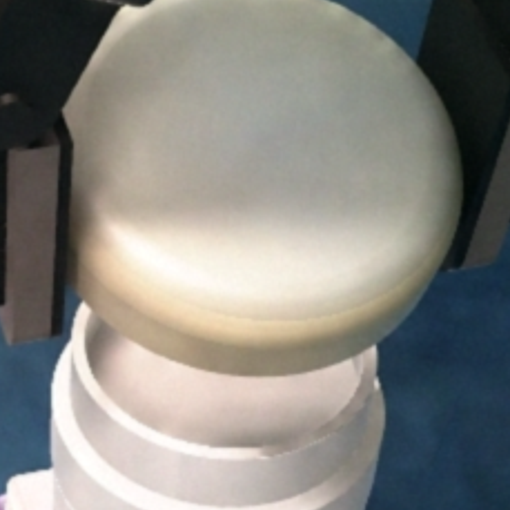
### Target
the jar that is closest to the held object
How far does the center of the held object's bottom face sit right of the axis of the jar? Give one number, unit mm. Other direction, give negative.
0
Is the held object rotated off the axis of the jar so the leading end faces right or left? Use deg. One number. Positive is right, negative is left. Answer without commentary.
-7
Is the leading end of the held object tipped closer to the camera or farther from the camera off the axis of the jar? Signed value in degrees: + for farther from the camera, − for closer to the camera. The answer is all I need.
17
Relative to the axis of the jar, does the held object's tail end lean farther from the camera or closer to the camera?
Closer
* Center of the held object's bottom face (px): [239, 192]
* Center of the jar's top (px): [224, 342]
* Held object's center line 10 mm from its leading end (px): [253, 150]
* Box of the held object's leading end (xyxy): [33, 28, 442, 378]
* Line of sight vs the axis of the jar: 46 degrees
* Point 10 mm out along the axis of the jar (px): [230, 291]
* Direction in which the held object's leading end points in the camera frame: [-0.12, 0.52, 0.85]
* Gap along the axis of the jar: 28 mm
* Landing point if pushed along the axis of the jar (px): [222, 341]
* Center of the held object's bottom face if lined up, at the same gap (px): [241, 194]
